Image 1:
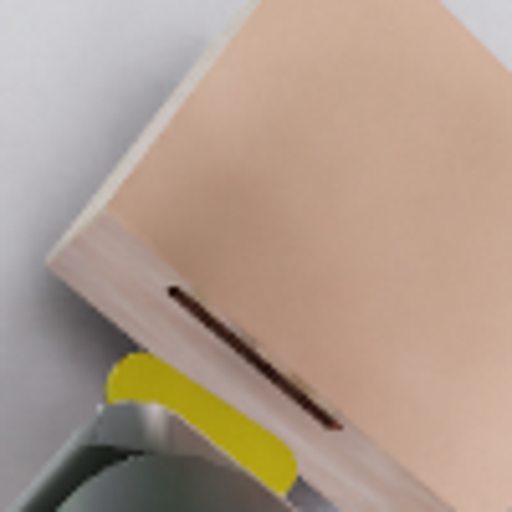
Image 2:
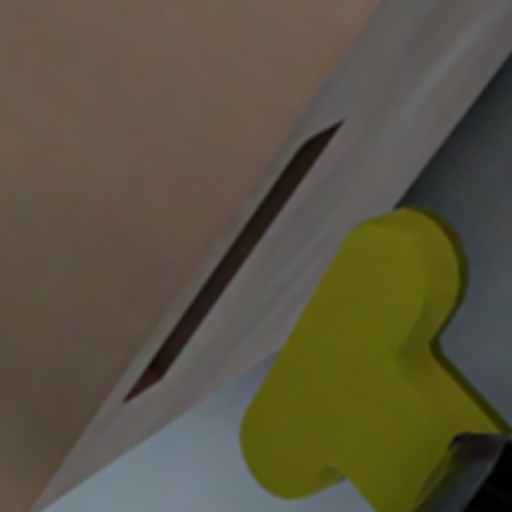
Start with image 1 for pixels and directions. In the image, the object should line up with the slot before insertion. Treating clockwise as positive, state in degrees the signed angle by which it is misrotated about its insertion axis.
-7.1°

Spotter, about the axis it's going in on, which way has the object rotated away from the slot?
Counterclockwise

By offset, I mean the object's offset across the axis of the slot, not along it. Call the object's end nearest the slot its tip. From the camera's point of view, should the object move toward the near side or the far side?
Toward the near side.

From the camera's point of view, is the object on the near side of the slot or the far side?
The far side.

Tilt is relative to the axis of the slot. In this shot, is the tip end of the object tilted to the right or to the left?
It's tilted to the left.

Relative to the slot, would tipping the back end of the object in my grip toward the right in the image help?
No

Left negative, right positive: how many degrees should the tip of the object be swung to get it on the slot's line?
4.1°

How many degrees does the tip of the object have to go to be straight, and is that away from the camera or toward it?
10.7°, toward the camera

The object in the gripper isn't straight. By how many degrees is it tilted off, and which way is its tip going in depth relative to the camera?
10.7°, tip away from the camera

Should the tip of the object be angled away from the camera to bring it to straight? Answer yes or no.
no
